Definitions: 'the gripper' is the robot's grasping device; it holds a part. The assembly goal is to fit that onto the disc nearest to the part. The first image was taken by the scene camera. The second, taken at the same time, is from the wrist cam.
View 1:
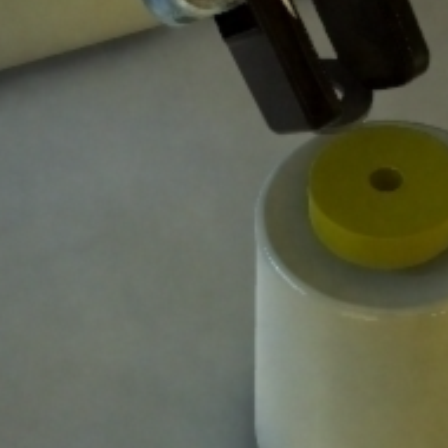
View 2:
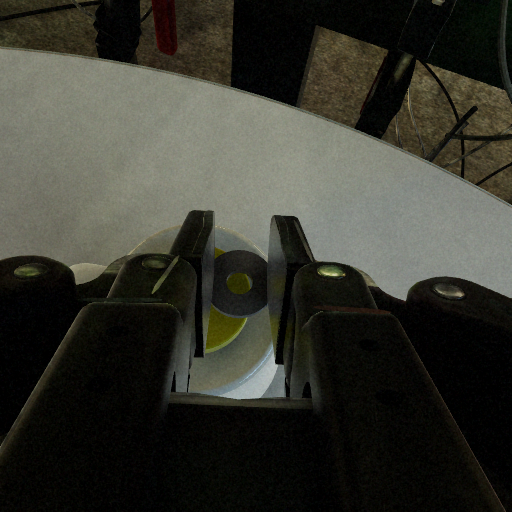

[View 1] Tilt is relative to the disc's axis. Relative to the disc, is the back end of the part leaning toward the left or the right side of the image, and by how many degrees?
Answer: Toward the right side, 4 degrees

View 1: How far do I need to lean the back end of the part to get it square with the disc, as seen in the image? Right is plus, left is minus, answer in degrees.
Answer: -4°

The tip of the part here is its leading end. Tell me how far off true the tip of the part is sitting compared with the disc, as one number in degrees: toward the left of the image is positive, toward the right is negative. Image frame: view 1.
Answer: 4°

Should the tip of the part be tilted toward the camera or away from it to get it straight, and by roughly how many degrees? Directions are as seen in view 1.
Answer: Toward the camera, 6°

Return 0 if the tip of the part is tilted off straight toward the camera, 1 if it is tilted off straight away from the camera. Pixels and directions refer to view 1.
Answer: 1

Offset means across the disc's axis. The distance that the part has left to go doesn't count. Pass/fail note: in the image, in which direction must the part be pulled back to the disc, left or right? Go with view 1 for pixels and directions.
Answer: Right

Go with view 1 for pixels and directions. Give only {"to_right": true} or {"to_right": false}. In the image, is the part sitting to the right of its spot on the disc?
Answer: {"to_right": false}

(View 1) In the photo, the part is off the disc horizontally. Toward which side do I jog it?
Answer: The right side

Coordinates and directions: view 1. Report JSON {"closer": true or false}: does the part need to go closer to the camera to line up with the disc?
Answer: {"closer": false}
